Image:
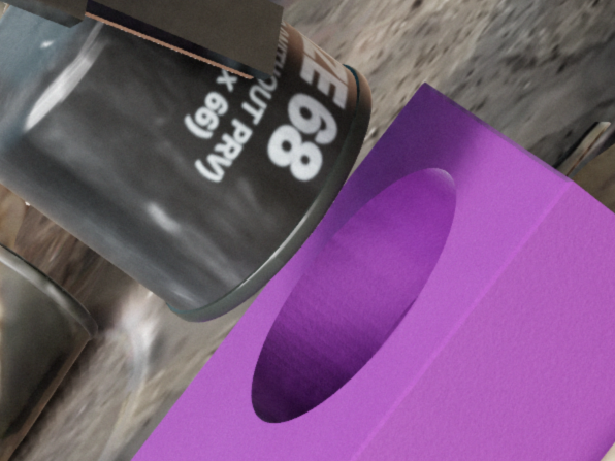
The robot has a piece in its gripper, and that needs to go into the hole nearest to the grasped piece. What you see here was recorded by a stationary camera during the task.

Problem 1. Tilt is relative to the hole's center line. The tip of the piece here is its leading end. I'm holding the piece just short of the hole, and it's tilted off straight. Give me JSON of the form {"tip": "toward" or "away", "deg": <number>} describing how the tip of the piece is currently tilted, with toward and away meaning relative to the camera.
{"tip": "away", "deg": 2}

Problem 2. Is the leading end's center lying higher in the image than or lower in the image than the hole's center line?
higher

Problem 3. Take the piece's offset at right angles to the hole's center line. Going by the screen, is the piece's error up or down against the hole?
The error is up on the screen.

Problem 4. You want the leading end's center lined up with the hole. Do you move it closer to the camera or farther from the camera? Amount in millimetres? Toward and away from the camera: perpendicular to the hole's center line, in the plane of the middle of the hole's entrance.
closer, 4.4 mm

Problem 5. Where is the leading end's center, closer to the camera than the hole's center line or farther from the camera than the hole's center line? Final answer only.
farther

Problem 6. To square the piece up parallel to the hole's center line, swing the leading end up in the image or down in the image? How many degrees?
down, 1 degree
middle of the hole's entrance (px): (351,294)
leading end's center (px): (276,200)
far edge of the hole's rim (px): (311,263)
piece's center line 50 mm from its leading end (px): (104,72)
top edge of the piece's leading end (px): (366,79)
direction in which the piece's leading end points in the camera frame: [0.76, 0.54, 0.37]

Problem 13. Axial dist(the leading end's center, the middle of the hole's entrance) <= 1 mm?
no
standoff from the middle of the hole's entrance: 26.2 mm
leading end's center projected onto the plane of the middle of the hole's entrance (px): (364,267)
